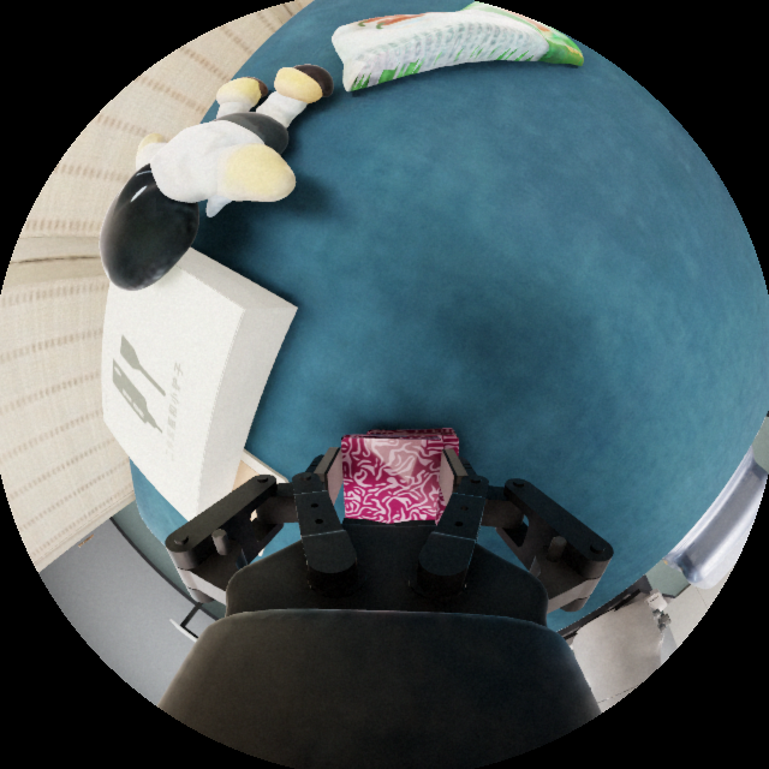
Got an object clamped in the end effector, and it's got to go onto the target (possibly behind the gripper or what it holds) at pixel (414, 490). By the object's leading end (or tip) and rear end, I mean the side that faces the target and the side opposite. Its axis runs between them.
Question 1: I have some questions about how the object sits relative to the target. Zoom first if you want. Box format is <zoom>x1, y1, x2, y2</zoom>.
<zoom>260, 350, 480, 570</zoom>
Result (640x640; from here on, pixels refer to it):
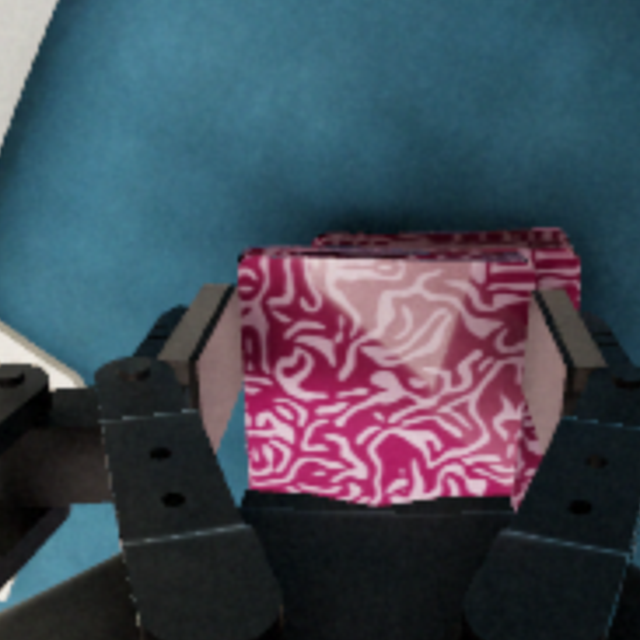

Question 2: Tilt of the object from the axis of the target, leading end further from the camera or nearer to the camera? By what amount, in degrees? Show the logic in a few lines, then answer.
Leading end at (379, 433)
10 mm back along its center line: (378, 460)
If it were straight, that would be at (369, 463)
The difference has a component of 3.9 px nearer to the camera
At about 3.42 px/mm, that's 3.9 / 3.42 = 1.1 mm
Its rear end leans asin(1.1 / 10) = 6° that way, so its leading end points further from the camera
So: Further, 6°

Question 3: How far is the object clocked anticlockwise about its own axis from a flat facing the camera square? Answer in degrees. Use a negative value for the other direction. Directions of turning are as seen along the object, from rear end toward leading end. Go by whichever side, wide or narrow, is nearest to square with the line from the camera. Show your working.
Across its leading end, its midline runs from (247, 426) to (511, 433)
Square to the camera, that would run from (247, 426) to (511, 434)
So it's rolled about 0°
So: 0

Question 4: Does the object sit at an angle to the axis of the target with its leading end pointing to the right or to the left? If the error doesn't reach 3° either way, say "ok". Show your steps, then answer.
Leading end at (379, 433)
10 mm back along its center line: (378, 460)
If it were straight, that would be at (369, 463)
The difference has a component of 7.5 px to the right
At about 4.9 px/mm, that's 7.5 / 4.9 = 1.5 mm
Its rear end leans asin(1.5 / 10) = 9° that way, so its leading end points to the left
So: Left

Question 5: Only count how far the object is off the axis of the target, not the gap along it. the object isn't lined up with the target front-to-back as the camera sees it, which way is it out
forward, toward the camera

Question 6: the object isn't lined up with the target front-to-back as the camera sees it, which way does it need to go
back, away from the camera

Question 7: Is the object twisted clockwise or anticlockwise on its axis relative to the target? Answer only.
Clockwise

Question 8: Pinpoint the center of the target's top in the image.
(451, 411)

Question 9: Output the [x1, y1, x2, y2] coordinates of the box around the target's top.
[312, 245, 583, 537]

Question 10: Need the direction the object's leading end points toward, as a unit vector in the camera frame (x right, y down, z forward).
[0.04, -0.20, 0.98]

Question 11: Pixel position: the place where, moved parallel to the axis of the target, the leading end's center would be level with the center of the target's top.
(394, 382)

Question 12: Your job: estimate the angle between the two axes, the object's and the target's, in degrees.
11°
